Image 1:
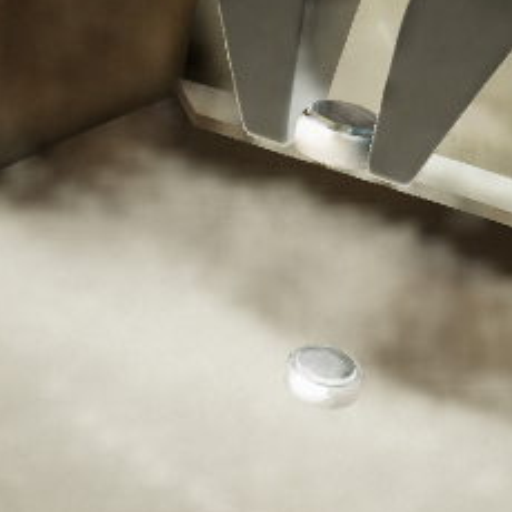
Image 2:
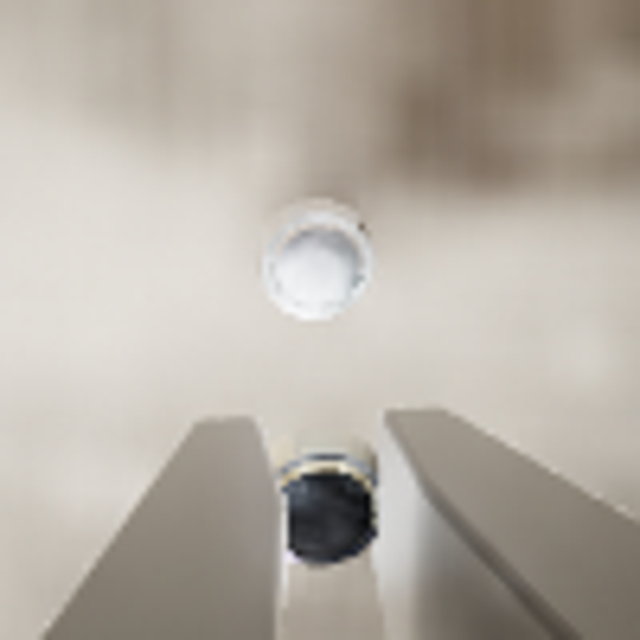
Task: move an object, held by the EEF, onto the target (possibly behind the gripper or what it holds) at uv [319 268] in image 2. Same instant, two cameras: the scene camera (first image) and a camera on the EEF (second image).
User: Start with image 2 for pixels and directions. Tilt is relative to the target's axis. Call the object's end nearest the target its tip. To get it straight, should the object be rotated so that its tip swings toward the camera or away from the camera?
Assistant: Away from the camera
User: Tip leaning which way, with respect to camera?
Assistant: Toward the camera.
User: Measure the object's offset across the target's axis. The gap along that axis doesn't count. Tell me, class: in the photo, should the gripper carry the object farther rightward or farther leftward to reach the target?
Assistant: It should carry it farther rightward.
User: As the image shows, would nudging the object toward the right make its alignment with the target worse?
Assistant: No
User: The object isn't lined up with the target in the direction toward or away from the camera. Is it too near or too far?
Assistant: Too far
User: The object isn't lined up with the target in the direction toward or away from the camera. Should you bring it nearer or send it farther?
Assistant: Nearer
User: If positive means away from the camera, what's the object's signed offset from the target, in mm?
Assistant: +4.7 mm
